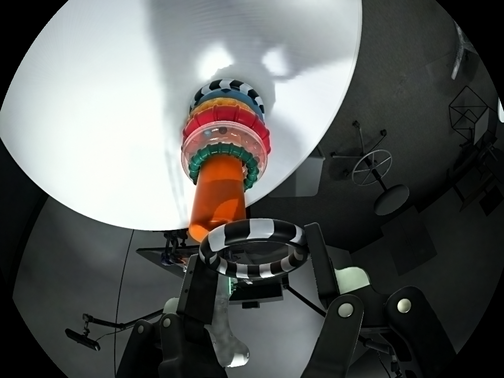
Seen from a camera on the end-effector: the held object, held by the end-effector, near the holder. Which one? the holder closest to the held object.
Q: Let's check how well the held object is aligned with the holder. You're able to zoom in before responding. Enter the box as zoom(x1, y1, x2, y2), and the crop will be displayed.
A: zoom(130, 90, 360, 320)
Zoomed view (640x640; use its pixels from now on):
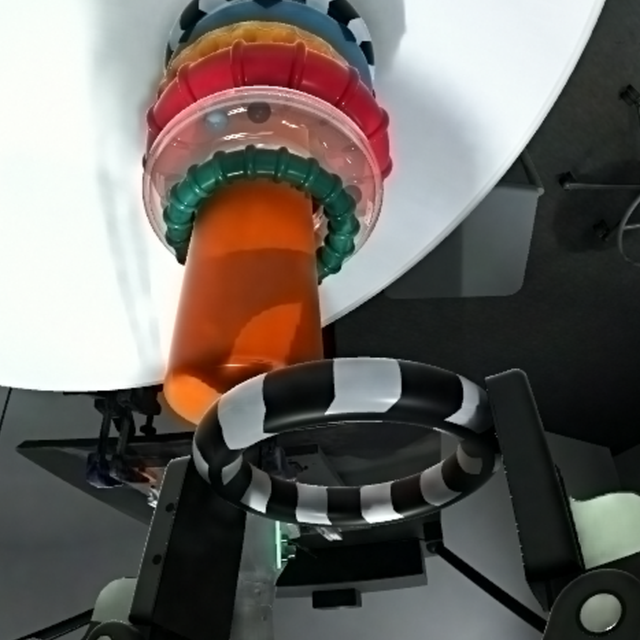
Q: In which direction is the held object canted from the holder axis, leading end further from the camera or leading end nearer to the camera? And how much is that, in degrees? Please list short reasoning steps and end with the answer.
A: If it were straight, the held object would be seen about 67° from end-on
It's seen about 62° from end-on
Its rear end leans 67 - 62 = 5° nearer to the camera, so its leading end points further from the camera
So: further, 5°
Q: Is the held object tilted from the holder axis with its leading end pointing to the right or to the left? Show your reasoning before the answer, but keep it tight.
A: Leading end at (348, 438)
10 mm back along its center line: (351, 484)
If it were straight, that would be at (352, 485)
The difference has a component of 1.7 px to the left
At about 5.28 px/mm, that's 1.7 / 5.28 = 0.3 mm
Its rear end leans asin(0.3 / 10) = 2° that way, so its leading end points to the right
So: right
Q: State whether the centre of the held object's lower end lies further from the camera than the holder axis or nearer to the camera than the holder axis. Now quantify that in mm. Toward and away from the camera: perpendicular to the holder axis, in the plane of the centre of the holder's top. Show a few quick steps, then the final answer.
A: Leading end at (348, 438), holder at (244, 407)
Gap along the axis ≈ 16.6 mm
Pushed straight on, it lands at (342, 367)
Its miss has a component of 38.7 px nearer to the camera
Scale that way ≈ 2.08 px/mm
Offset = 38.7 / 2.08 = 18.6 mm
So: nearer, 18.6 mm
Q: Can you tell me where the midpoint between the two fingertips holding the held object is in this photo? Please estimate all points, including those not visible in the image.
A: (351, 432)
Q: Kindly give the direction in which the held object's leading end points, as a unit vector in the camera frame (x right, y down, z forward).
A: [-0.04, -0.69, 0.72]
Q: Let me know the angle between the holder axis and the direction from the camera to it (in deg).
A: 64°
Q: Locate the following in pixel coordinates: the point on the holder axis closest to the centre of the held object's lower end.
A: (242, 470)
